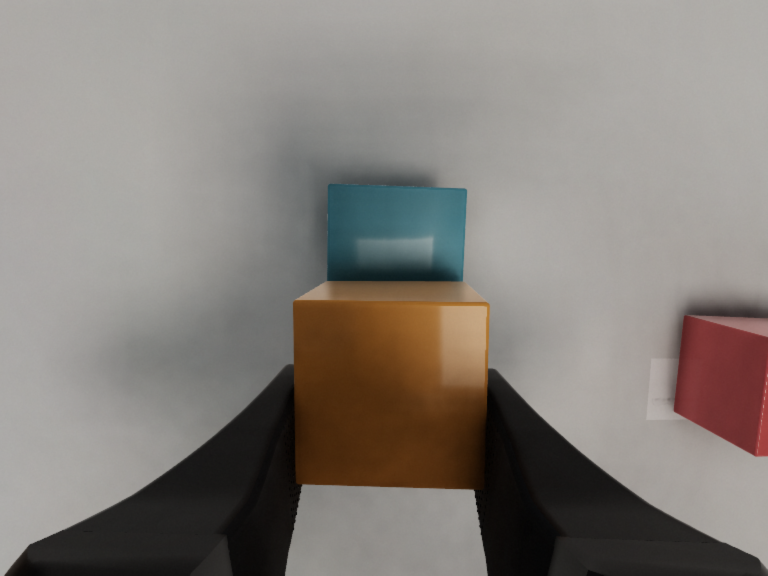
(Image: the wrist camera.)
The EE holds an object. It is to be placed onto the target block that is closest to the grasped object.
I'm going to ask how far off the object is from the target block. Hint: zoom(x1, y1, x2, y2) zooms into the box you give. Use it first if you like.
zoom(140, 60, 590, 510)
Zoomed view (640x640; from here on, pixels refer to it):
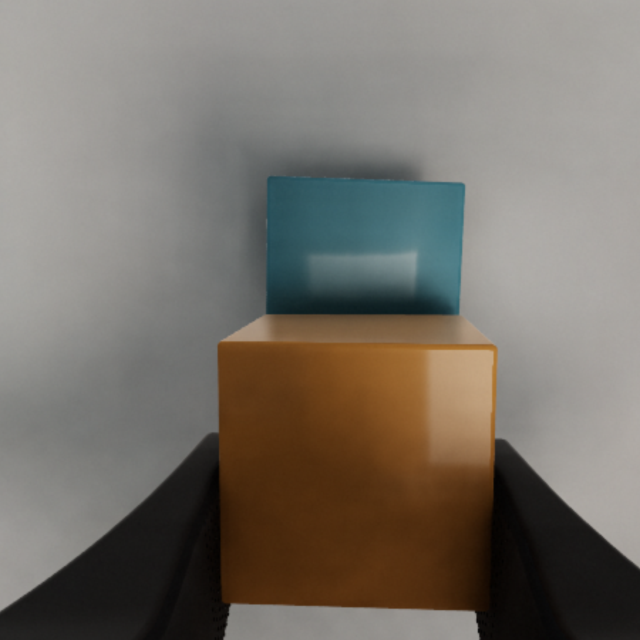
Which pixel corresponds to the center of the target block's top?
(364, 278)
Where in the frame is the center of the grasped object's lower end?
(361, 411)
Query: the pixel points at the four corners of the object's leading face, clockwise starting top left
(263, 311), (463, 314), (458, 509), (264, 503)
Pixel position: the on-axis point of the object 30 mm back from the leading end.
(356, 458)
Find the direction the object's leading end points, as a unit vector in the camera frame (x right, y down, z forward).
[0.05, -0.12, 0.99]
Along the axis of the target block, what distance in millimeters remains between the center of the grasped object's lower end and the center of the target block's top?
Can't tell exactly when looking along the axis: probably 0 to 15 mm. A side view would help.
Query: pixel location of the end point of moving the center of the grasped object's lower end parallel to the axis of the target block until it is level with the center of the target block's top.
(359, 407)
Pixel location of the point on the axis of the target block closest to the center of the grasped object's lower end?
(366, 279)
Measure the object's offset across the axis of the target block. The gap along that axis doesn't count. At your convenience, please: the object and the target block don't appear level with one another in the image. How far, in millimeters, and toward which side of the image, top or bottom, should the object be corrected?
Toward the top, 26.9 mm
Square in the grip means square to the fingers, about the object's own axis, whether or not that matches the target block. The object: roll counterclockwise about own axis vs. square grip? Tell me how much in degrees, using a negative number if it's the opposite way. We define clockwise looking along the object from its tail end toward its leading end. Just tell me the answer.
1.2
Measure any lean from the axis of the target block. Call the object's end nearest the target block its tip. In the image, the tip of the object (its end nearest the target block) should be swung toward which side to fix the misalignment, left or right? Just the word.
left
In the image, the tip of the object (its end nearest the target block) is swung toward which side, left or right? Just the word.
right
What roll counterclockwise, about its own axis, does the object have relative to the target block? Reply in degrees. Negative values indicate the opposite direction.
1.0
